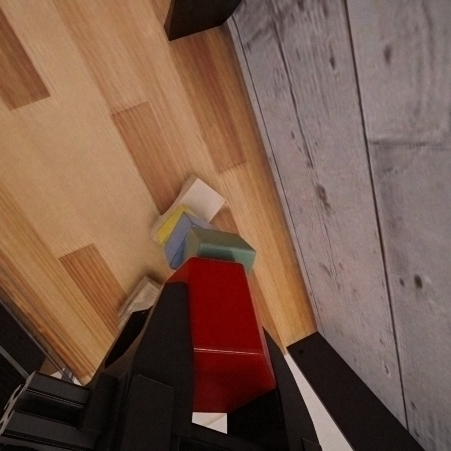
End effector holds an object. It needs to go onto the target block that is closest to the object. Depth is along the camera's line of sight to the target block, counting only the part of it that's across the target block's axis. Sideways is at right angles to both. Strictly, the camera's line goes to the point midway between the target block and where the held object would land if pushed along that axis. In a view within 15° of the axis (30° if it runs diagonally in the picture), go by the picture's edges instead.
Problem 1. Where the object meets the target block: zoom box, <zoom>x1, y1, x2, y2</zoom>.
<zoom>90, 220, 320, 450</zoom>
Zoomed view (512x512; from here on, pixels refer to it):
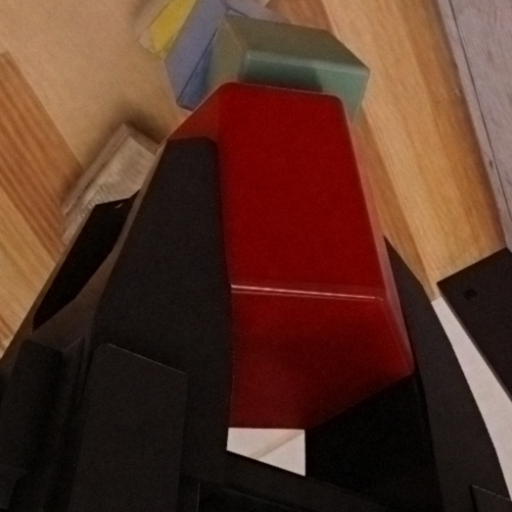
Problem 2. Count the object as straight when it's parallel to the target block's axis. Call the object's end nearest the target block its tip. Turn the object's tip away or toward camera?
away
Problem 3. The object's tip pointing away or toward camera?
toward
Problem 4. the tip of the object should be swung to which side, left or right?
left
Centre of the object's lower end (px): [264, 159]
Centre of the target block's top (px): [295, 122]
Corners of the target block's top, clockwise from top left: [244, 50], [374, 70], [339, 186], [214, 176]
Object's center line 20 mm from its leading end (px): [267, 247]
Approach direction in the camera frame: [-0.27, -0.29, 0.92]
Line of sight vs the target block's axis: 32°
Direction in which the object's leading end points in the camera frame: [-0.07, -0.54, 0.84]
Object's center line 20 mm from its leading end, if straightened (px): [290, 221]
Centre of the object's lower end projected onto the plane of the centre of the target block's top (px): [254, 134]
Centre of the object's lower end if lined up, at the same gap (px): [308, 146]
